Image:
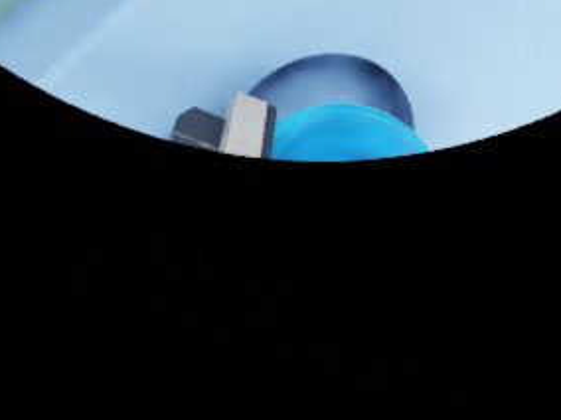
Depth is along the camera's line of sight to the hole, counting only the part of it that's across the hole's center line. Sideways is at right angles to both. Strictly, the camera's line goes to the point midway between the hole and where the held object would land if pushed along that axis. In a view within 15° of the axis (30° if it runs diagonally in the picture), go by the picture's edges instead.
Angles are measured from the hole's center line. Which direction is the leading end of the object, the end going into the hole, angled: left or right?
right
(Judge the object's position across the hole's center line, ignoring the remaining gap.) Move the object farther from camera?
No
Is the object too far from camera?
Yes
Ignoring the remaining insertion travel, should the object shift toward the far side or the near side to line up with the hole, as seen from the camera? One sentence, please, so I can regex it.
It should shift toward the near side.
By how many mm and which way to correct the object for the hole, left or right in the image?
1 mm right
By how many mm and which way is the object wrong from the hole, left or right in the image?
1 mm left
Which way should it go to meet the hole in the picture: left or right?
Right
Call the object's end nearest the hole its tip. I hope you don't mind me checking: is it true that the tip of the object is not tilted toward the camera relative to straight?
Yes
